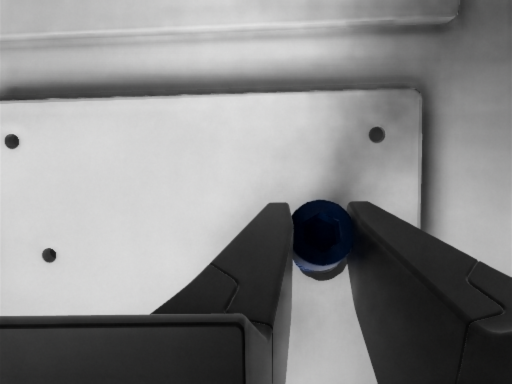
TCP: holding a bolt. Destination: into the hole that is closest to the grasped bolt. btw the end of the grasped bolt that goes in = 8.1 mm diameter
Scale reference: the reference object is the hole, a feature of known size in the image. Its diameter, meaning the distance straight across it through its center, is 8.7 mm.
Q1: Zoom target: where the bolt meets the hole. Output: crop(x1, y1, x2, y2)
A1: crop(240, 180, 400, 340)
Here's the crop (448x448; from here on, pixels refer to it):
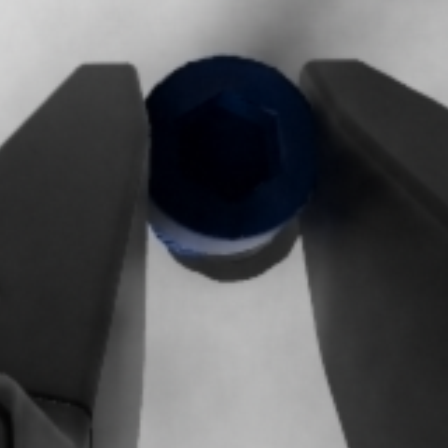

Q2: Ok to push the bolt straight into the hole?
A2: No. Tilt the bolt's back end 5° to the left and 22° toward the bottom of the picture, pivoting on its leading end. Shift the bolt 3 mm to the right and 1 mm toward the bottom of the picture. Then slide it straight in.
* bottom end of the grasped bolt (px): (192, 206)
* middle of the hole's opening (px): (227, 214)
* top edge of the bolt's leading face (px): (190, 158)
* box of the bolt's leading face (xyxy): [143, 158, 240, 256]
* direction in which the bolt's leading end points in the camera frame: [0.01, 0.26, 0.97]
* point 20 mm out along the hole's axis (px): (230, 280)

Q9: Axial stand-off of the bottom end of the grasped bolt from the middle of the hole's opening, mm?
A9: Can't tell exactly from nearly end-on: probably 1 to 15 mm. A side view would settle it.
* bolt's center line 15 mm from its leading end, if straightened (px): (189, 255)
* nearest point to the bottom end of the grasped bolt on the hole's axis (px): (228, 224)
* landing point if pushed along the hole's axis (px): (192, 197)
